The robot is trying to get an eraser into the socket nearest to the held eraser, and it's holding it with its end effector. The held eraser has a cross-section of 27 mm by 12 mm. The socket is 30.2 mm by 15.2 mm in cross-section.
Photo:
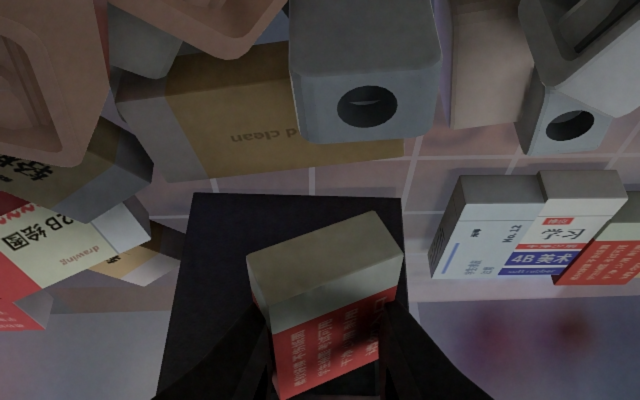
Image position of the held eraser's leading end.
(322, 357)
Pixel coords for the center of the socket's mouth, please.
(319, 363)
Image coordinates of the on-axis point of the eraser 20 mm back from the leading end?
(323, 317)
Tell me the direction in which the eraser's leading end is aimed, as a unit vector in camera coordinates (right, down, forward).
[0.00, 0.65, 0.76]
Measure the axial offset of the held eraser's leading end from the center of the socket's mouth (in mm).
4.1
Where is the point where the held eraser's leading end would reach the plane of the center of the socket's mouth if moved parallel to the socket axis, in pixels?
(322, 363)
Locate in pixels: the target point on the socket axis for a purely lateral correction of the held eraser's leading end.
(319, 358)
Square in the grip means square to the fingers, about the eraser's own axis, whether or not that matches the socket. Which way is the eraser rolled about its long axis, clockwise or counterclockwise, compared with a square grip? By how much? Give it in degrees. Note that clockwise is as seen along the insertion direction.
26° counterclockwise
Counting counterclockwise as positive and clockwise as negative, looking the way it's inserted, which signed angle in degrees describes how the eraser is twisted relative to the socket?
26°
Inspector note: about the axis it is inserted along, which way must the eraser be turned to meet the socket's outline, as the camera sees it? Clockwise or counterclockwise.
clockwise
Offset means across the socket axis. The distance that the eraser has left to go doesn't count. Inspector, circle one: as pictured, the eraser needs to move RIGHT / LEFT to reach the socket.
Left
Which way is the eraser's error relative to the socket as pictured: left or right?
Right
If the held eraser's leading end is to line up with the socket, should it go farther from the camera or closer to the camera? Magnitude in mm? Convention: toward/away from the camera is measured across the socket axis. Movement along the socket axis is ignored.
0.2 mm closer
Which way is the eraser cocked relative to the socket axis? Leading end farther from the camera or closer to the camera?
closer
